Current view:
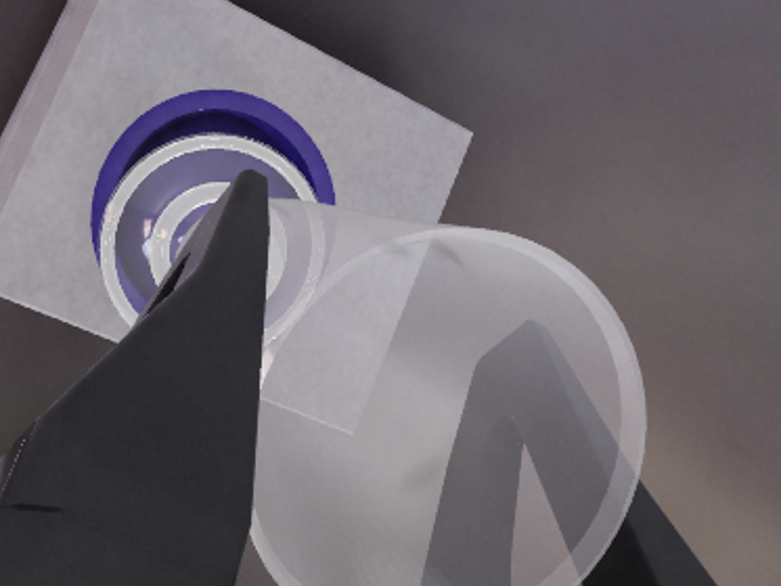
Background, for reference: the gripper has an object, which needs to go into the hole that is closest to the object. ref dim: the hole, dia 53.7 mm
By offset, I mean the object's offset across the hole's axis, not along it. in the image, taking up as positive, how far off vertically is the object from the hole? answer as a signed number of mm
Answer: -7 mm
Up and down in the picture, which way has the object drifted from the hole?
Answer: Down
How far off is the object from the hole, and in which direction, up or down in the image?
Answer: 7 mm down
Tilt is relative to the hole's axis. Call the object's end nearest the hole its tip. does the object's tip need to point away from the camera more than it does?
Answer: no
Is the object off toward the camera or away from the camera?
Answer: toward the camera
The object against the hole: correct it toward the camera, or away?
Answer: away
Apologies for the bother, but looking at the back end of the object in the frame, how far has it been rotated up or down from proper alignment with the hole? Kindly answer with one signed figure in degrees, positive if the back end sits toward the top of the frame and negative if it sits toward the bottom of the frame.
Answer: -6°
